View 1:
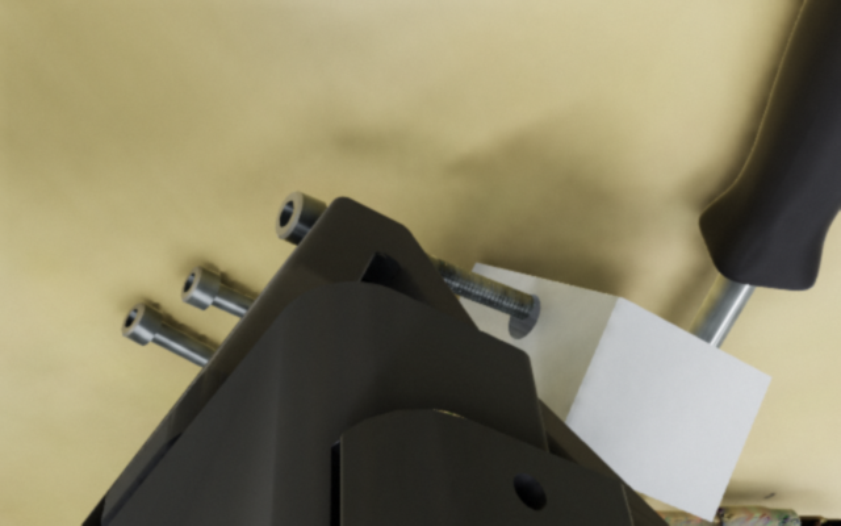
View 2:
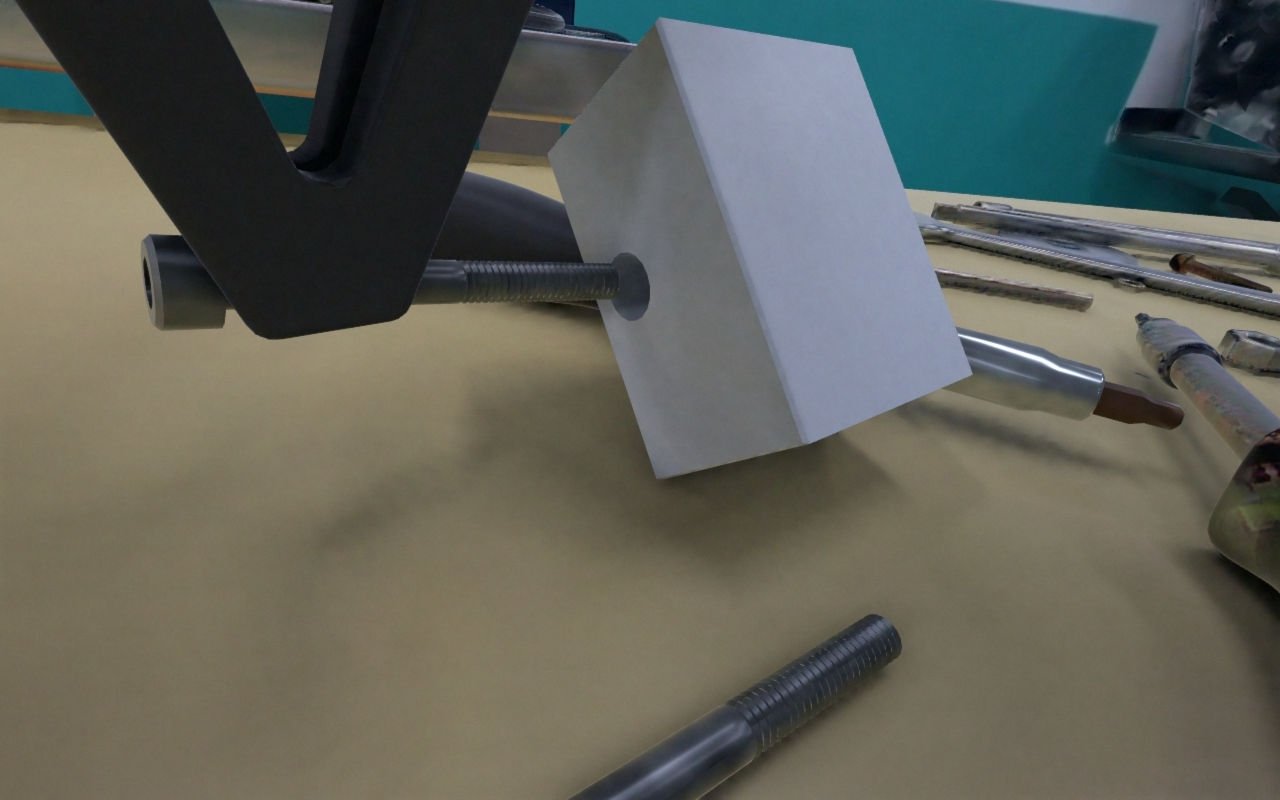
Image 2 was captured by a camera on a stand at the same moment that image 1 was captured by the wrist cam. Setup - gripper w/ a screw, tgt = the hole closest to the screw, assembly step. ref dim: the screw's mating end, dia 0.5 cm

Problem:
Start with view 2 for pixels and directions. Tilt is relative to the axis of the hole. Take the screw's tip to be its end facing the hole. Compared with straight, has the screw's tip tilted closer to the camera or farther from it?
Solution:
Farther from the camera.

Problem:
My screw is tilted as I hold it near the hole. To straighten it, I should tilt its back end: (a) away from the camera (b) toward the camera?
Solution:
a

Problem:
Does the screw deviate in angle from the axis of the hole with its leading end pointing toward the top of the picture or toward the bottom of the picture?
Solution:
Down

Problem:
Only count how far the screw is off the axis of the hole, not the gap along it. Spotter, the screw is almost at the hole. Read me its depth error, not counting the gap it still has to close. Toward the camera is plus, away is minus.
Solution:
-2.0 mm

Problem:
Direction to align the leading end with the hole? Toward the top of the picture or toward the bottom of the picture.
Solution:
Down

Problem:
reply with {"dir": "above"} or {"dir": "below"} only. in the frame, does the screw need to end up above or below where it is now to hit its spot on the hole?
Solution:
{"dir": "below"}
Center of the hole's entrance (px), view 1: (524, 316)
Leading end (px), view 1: (527, 307)
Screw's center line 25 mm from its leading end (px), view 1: (420, 266)
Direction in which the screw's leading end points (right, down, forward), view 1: [0.80, 0.31, 0.51]
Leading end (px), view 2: (610, 281)
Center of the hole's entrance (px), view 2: (628, 287)
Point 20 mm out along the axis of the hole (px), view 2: (496, 307)
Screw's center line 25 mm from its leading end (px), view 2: (439, 282)
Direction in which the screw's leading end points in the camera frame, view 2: [0.75, -0.12, 0.65]
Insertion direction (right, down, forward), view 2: [0.77, -0.22, 0.60]
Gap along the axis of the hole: 1.3 mm
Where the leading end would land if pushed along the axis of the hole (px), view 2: (618, 280)
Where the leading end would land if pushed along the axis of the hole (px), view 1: (532, 310)
